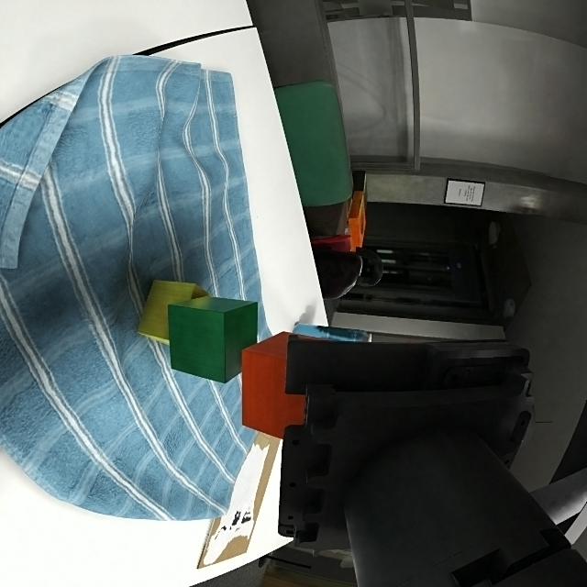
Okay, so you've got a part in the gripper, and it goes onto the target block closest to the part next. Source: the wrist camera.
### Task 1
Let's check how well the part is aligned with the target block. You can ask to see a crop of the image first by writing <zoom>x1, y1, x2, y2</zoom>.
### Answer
<zoom>100, 250, 370, 520</zoom>
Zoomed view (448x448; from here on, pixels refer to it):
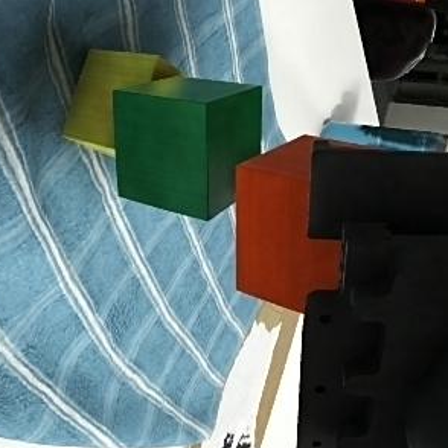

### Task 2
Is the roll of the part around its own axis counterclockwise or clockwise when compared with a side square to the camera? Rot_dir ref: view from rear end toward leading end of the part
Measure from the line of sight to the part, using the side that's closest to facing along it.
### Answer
counterclockwise

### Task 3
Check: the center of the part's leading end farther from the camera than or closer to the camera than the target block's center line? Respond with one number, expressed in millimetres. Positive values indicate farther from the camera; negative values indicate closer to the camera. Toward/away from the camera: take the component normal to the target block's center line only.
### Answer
-14

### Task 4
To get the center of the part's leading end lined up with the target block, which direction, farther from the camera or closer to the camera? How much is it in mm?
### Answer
farther, 14 mm

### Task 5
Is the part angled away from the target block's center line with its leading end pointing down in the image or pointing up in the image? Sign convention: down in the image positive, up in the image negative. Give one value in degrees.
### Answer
-4

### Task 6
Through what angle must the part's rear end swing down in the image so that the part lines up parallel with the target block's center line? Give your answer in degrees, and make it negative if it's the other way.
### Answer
-4

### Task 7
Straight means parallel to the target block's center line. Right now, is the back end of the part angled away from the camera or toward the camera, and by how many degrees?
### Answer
Toward the camera, 5 degrees

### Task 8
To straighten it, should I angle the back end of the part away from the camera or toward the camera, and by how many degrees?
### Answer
Away from the camera, 5 degrees

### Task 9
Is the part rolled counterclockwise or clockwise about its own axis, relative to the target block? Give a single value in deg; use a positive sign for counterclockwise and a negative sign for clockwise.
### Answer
0
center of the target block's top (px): x=237, y=149
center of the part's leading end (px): x=271, y=208
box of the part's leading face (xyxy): [234, 133, 303, 291]
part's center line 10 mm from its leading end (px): x=293, y=214
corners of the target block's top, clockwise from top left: x=206, y=103, x=263, y=84, x=262, y=185, x=208, y=223
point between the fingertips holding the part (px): x=326, y=210
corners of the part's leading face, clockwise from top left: x=234, y=164, x=303, y=133, x=298, y=240, x=234, y=291
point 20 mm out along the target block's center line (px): x=279, y=156
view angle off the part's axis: 63°
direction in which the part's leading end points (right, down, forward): [-0.90, -0.11, 0.42]
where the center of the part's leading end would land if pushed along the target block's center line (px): x=213, y=196
